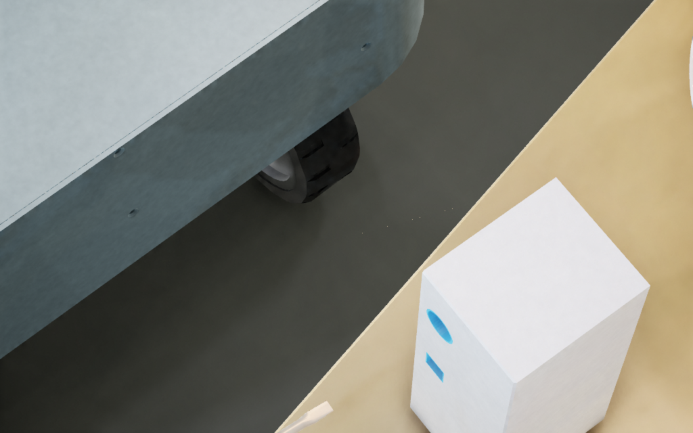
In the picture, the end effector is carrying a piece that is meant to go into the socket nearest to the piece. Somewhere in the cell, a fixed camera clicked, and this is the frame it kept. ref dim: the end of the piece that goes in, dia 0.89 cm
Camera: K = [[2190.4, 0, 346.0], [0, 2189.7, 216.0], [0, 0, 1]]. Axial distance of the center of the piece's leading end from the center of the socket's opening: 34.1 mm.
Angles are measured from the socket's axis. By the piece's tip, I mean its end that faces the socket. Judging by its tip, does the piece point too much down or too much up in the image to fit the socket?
down

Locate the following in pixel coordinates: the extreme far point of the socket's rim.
(435, 329)

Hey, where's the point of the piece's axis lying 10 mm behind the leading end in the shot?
(298, 425)

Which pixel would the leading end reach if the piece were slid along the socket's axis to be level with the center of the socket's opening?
(433, 331)

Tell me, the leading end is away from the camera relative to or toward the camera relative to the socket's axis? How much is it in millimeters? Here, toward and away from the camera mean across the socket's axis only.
away, 8 mm

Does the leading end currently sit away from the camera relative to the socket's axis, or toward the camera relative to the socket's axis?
away

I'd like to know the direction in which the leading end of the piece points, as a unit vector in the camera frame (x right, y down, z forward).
[0.80, -0.48, 0.35]

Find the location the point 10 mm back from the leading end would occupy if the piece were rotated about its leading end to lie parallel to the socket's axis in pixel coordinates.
(298, 427)

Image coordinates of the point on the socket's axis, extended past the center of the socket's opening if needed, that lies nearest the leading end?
(334, 401)

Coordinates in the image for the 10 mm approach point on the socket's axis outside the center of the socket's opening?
(409, 348)

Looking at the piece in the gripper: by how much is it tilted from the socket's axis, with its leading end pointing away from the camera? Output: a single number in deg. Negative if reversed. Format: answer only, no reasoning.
6.6

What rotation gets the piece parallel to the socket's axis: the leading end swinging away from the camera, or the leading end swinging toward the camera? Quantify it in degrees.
toward, 6.6°

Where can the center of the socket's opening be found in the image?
(439, 326)

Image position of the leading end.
(329, 405)
